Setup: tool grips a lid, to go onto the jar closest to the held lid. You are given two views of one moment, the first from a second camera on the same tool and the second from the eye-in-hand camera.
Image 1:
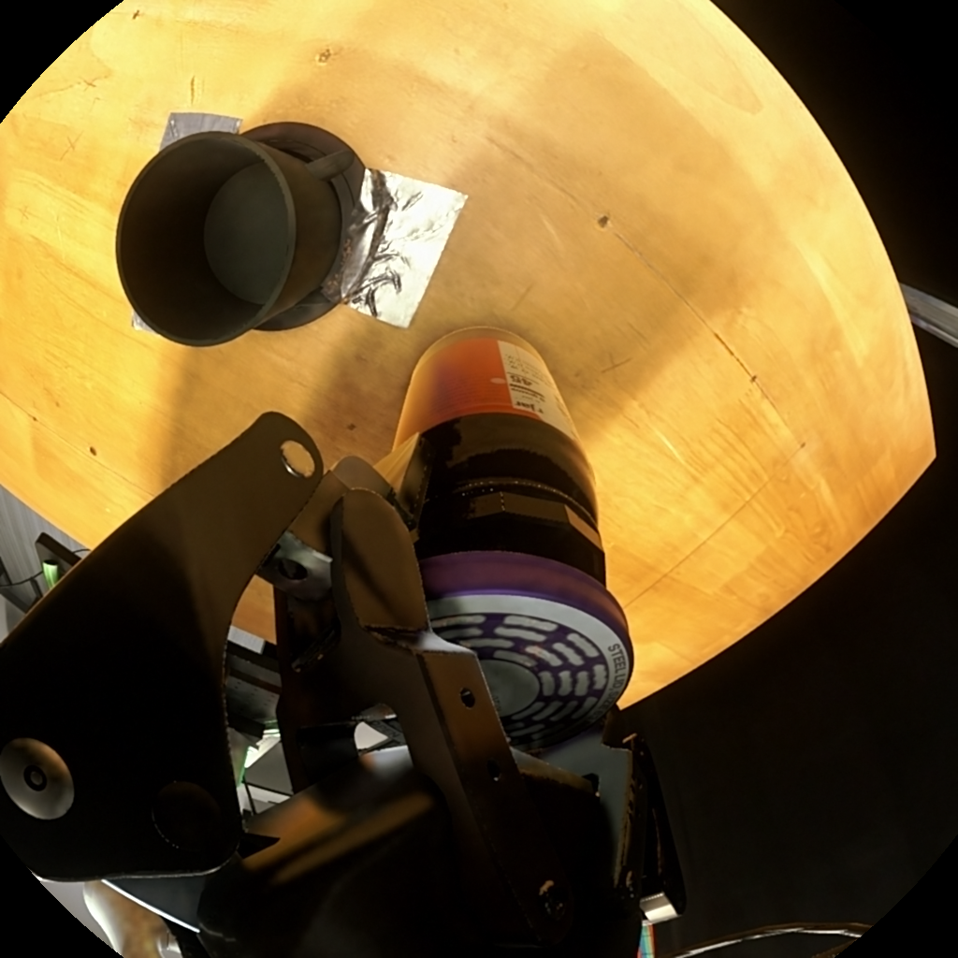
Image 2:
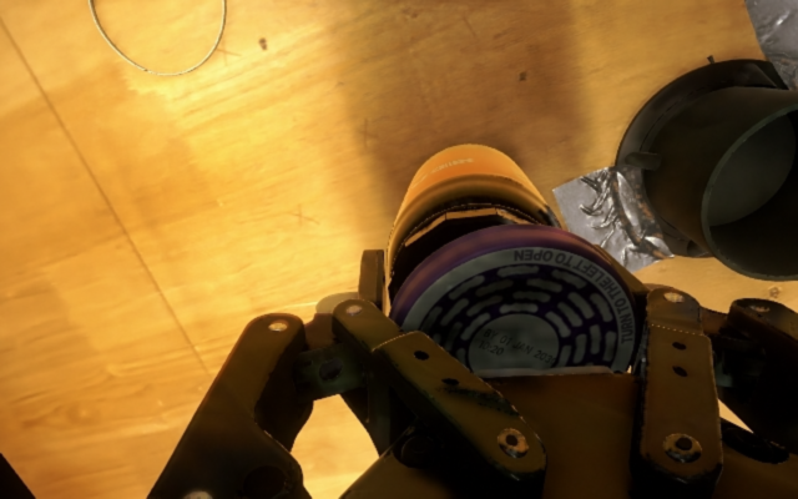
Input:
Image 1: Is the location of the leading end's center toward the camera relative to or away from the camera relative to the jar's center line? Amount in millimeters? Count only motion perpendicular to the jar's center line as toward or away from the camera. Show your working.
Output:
Image 1: leading end at [482, 665], jar at [497, 596]
Image 2: leading end at [506, 334], jar at [479, 301]
Let g be the gap along the axis, d the offset away from image 1's camera, and s the offset to the right in image 1
s ≈ -4.9 mm
In image 1 it looks 15.7 mm out along the axis: 0.8 g + 0.59 d + 0.02 s = 15.7
In image 2 it looks 9.6 mm out along the axis: 0.46 g - 0.6 d + 0.66 s = 9.6
Solving: g = 22.7 mm, d = -4.0 mm
=> Toward, 4.0 mm
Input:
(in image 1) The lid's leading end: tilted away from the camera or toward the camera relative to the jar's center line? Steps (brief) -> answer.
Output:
If it were straight, the lid would be seen about 63° from end-on
It's seen about 53° from end-on
Its rear end leans 63 - 53 = 10° toward the camera, so its leading end points away from the camera
=> Away
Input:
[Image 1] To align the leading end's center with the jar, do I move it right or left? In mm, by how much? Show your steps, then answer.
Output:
Leading end at [482, 665], jar at [497, 596]
Gap along the axis ≈ 22.6 mm
Pushed straight on, it lands at [478, 588]
Its miss has a component of 18.5 px left
Scale that way ≈ 3.8 px/mm
Offset = 18.5 / 3.8 = 4.9 mm
=> Right, 4.9 mm
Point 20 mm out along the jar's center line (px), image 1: [503, 661]
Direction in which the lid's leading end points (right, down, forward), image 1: [-0.02, -0.46, 0.89]
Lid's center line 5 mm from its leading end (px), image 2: [510, 345]
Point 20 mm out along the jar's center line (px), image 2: [482, 333]
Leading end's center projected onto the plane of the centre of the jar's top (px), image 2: [498, 297]
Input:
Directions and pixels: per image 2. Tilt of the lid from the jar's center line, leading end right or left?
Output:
Left
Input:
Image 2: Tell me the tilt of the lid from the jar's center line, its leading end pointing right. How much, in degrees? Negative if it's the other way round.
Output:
-7
